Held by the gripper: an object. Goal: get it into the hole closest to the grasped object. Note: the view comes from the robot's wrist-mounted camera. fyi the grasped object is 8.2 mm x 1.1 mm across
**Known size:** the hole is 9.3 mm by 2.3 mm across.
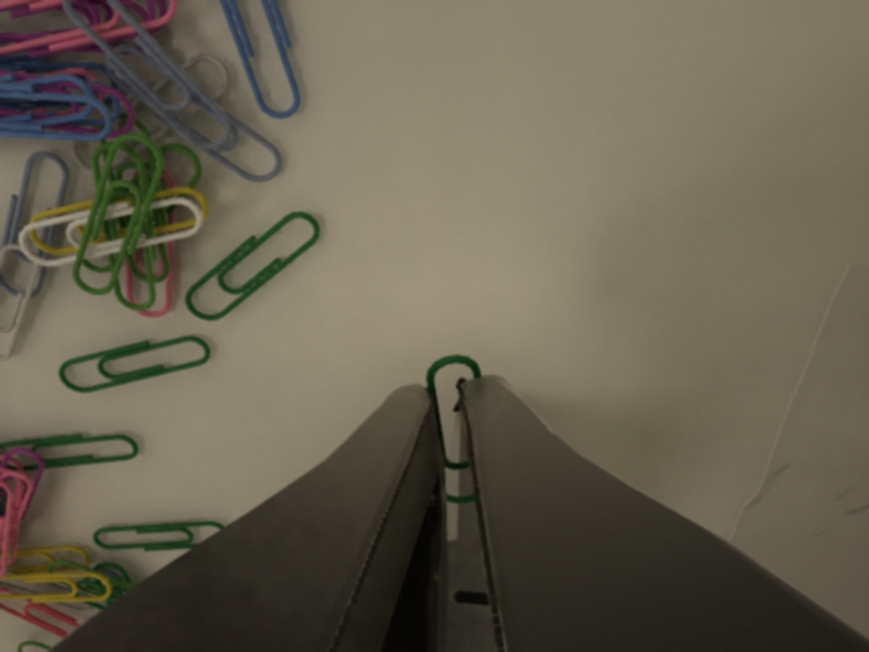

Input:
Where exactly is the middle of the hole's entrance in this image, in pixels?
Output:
(484,598)
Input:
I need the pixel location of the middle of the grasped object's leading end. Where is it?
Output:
(466,501)
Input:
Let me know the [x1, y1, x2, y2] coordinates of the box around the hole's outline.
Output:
[453, 589, 515, 607]
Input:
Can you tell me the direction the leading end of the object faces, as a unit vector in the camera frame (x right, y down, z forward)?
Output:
[0.11, 0.71, 0.69]
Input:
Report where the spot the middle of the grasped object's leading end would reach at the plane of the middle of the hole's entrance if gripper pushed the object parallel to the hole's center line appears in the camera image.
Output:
(454,557)
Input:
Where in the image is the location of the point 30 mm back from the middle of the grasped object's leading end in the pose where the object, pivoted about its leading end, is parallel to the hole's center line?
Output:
(501,341)
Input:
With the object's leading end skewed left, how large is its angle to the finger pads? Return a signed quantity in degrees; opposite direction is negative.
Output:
0
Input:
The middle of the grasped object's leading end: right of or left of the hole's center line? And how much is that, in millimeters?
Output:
left, 6 mm
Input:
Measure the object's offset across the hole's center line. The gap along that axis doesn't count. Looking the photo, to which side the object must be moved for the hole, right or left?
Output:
Right
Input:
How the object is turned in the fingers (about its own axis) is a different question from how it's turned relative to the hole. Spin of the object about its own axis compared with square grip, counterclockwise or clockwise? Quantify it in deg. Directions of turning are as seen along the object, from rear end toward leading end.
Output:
counterclockwise, 6°
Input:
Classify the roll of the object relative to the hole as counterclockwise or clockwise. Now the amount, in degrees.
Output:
counterclockwise, 8°
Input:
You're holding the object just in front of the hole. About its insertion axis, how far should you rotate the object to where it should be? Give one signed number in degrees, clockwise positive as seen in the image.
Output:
+8°
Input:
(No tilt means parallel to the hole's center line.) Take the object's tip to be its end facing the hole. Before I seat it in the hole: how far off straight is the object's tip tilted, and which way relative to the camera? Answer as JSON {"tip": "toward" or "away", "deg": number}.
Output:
{"tip": "away", "deg": 12}
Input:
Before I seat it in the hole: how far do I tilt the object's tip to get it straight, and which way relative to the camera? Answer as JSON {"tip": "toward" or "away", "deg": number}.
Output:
{"tip": "toward", "deg": 12}
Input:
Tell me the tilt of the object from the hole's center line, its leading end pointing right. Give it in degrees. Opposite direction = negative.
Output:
11
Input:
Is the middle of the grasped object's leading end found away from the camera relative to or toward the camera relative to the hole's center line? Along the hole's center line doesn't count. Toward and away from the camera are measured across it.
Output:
away
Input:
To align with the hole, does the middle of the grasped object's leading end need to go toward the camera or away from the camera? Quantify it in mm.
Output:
toward, 6 mm
